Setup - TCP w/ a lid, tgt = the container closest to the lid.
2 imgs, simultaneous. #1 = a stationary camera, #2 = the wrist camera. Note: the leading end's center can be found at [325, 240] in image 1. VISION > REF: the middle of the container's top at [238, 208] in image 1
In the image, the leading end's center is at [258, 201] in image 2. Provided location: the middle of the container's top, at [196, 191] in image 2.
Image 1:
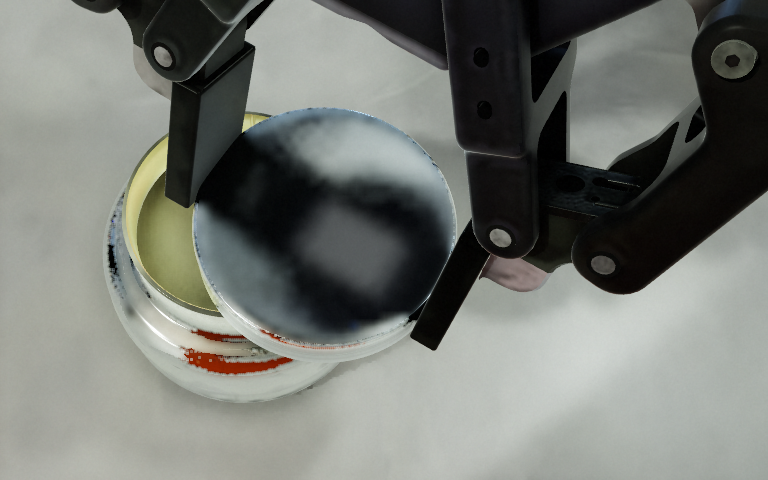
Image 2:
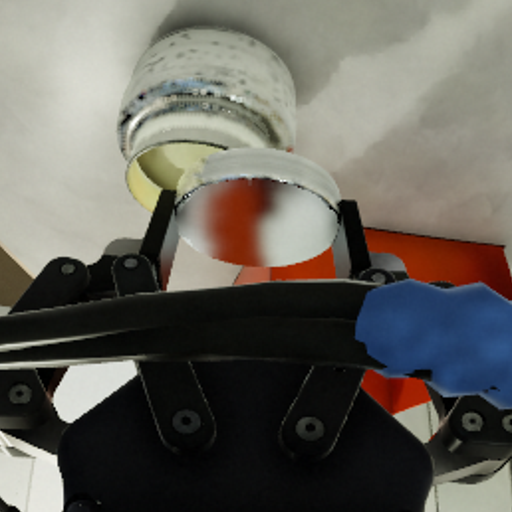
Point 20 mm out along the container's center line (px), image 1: [232, 173]
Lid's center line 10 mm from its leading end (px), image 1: [326, 224]
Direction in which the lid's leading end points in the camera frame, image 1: [-0.10, 0.38, 0.92]
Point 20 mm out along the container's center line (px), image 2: [190, 233]
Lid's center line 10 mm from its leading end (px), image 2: [256, 222]
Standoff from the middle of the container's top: 4.9 mm
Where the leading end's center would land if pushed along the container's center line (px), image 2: [258, 191]
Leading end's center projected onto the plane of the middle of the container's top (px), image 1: [324, 247]
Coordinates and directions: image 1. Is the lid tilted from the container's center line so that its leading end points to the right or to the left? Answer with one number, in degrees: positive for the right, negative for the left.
0
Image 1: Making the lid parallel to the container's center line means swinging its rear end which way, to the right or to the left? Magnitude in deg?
0°
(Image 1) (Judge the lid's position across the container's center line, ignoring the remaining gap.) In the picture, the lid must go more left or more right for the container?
More left
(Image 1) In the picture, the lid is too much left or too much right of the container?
Too much right
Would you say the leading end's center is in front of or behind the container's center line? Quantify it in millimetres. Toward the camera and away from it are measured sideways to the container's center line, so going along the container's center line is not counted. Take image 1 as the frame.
In front, 12.0 mm
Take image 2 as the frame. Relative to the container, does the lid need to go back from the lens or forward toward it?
Back from the lens, 4.3 mm.
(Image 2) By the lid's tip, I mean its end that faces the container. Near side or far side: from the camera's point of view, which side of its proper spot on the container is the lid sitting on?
Near side
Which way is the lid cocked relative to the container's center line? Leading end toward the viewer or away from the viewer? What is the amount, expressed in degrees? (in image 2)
0°
